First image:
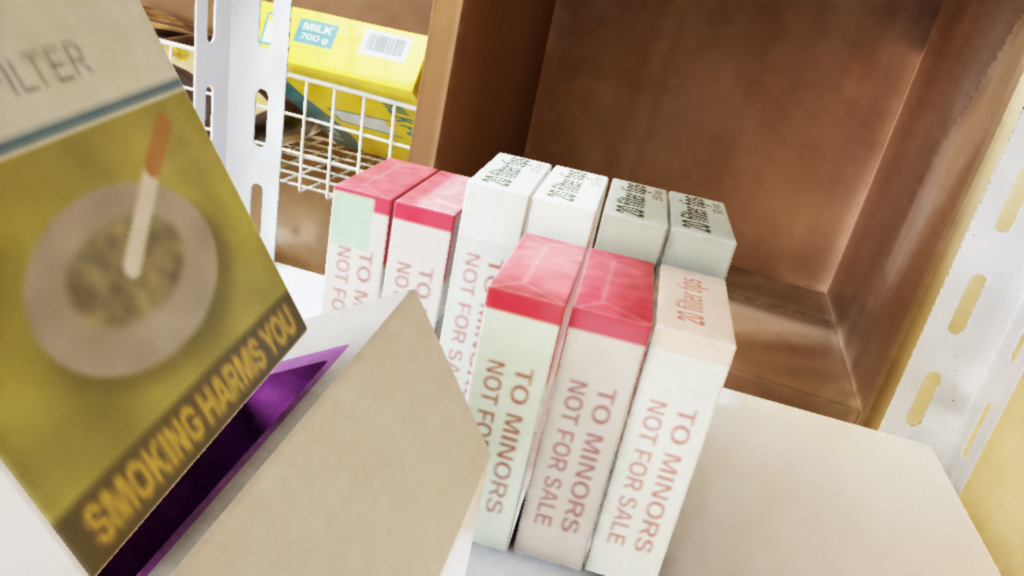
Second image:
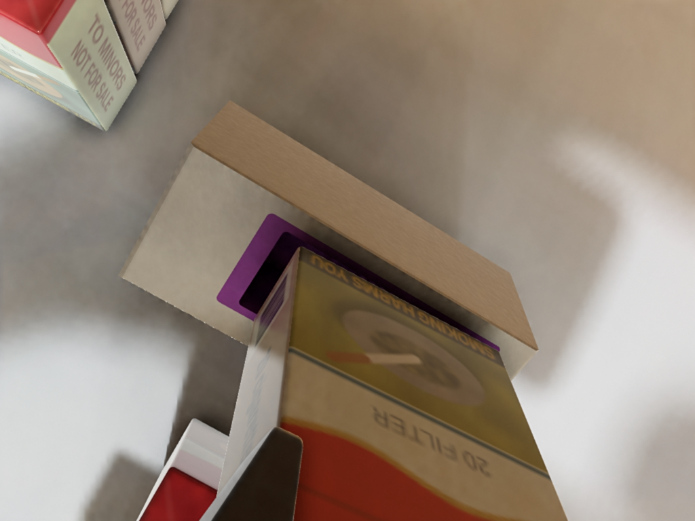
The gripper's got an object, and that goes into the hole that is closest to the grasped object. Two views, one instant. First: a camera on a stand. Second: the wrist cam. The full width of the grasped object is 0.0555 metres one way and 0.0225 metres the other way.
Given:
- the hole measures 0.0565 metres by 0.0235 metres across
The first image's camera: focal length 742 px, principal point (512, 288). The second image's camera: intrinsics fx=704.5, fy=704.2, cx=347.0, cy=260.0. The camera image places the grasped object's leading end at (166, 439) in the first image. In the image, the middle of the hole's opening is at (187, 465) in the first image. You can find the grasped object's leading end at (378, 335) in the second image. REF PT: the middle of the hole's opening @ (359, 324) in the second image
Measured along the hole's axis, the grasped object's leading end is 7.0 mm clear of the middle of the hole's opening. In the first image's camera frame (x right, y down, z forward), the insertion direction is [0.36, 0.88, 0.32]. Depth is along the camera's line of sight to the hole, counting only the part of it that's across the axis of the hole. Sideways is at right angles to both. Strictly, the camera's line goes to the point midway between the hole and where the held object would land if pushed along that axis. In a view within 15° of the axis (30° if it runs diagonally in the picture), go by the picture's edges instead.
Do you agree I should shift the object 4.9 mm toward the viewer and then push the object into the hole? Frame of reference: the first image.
No. That move goes the wrong way. Tilt the object's back end 4° away from the viewer, pivoting on its leading end. Move the object 4.9 mm away from the viewer. Then push it straight in.
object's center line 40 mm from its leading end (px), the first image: (7, 192)
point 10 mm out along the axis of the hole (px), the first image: (154, 413)
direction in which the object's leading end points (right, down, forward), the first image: [0.33, 0.86, 0.38]
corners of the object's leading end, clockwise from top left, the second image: (299, 243), (500, 350), (448, 417), (252, 319)
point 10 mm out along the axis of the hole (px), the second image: (357, 345)
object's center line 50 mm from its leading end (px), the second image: (395, 481)
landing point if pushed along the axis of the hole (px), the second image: (378, 320)
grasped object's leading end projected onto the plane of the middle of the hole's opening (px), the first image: (190, 476)
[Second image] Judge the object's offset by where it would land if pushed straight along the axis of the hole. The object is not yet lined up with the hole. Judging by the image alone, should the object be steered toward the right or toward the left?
Toward the left
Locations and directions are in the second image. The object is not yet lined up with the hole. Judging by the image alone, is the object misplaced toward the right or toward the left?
Toward the right
